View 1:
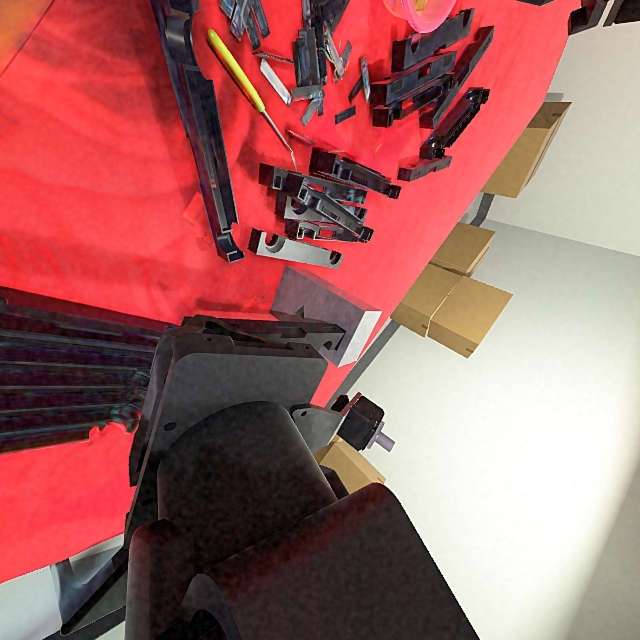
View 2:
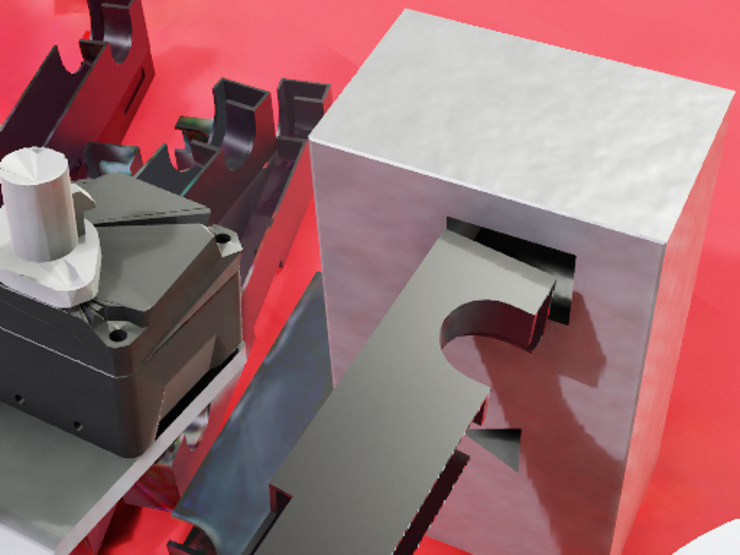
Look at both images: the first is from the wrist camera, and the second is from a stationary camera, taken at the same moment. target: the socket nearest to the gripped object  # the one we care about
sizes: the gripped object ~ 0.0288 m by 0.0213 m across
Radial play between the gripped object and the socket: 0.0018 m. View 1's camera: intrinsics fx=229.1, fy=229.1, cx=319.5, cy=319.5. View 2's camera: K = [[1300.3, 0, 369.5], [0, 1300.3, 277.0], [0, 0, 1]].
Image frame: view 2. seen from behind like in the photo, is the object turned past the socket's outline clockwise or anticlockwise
clockwise
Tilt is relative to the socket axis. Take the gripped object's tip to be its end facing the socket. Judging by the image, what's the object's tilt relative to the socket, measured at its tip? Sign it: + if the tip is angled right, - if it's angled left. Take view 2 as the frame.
3°
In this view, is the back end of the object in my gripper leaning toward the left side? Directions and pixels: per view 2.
Yes
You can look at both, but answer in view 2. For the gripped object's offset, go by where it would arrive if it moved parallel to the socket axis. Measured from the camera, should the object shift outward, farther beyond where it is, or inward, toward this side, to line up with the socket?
Outward
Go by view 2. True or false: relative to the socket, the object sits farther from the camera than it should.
False
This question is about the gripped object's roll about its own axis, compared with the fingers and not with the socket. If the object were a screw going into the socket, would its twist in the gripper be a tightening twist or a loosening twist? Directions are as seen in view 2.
It would be a tightening twist of 6 degrees.
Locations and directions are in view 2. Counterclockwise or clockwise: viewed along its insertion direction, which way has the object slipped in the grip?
It has slipped clockwise in the grip.
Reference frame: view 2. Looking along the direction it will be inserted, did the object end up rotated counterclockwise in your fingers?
No
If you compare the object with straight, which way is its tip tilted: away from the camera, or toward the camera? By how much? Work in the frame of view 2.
Toward the camera, 3 degrees
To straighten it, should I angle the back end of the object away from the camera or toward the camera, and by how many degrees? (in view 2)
Toward the camera, 3 degrees
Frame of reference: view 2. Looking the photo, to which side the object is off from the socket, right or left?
Left
